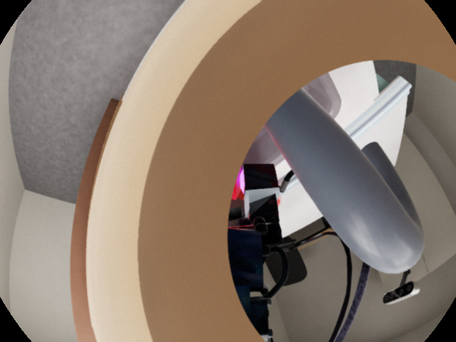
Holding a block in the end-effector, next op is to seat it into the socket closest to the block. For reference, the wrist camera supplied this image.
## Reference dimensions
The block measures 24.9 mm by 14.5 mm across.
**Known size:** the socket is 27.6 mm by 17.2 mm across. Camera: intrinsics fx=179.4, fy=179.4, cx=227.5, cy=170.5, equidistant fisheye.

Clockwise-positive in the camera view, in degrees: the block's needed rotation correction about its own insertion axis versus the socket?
-38°
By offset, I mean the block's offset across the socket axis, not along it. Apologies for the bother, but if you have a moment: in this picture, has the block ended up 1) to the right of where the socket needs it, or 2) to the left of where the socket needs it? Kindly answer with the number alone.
2
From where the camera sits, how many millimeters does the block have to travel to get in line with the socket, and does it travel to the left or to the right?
4.8 mm, to the right
